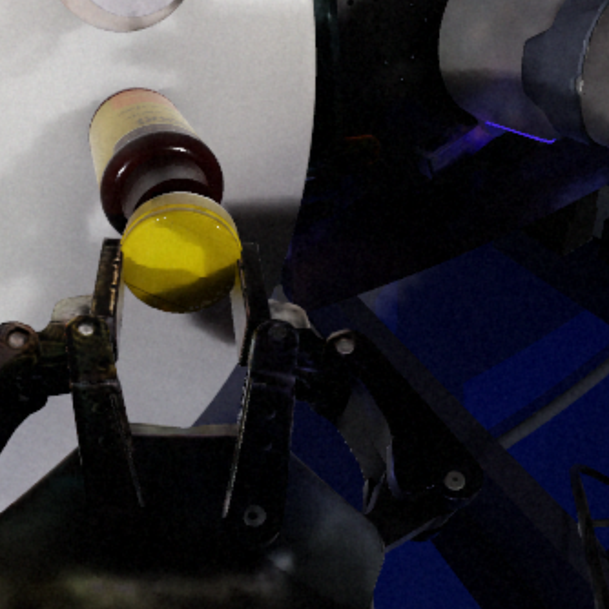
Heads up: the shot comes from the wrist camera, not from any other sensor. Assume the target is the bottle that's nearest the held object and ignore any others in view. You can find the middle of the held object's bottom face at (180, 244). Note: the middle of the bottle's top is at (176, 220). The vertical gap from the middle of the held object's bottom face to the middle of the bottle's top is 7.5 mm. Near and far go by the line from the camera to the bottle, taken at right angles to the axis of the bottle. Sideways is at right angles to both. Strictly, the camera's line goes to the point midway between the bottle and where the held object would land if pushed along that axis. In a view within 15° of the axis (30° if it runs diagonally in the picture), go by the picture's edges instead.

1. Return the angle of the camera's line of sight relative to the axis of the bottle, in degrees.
30

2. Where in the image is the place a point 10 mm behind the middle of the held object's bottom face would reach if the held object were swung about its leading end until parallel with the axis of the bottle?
(187, 258)

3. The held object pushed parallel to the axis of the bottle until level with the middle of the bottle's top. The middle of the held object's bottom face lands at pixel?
(176, 234)

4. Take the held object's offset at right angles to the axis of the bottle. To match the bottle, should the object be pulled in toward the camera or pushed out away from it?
Pulled in

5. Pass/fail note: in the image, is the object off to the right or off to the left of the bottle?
Off to the left

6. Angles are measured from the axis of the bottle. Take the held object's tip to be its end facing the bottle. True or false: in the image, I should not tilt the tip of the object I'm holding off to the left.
False

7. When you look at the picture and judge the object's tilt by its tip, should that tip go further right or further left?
The tip should go further left.
